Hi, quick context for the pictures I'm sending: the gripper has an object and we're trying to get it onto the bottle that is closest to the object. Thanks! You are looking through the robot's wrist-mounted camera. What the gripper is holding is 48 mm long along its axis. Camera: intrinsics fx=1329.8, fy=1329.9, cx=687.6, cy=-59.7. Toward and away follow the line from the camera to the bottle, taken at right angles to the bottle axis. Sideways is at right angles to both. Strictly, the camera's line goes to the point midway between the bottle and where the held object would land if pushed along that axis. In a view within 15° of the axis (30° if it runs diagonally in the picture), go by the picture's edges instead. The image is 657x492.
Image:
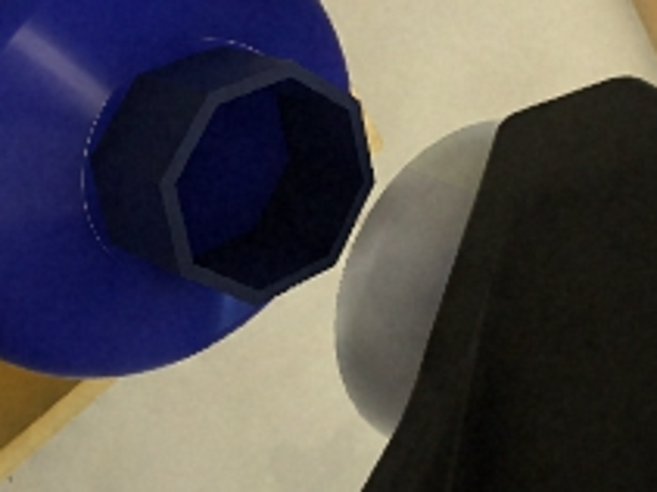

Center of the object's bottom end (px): [477, 281]
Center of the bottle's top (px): [275, 183]
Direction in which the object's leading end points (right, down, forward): [-0.72, -0.11, 0.68]
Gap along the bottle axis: 25 mm
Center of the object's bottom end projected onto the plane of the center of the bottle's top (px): [311, 224]
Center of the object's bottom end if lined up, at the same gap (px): [440, 236]
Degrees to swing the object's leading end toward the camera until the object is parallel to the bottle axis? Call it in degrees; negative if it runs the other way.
1
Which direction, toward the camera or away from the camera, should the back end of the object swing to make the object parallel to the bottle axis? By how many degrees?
Away, 1°
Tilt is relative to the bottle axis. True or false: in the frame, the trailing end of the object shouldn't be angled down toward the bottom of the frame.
True
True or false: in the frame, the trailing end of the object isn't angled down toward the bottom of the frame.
False
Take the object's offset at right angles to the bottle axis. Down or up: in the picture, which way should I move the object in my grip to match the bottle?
up
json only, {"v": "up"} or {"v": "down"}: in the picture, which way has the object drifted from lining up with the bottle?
{"v": "down"}
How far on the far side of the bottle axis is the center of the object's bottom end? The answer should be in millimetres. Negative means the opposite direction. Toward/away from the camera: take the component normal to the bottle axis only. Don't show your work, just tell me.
6
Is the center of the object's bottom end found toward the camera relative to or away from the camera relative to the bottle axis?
Away
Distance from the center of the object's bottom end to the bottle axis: 6 mm
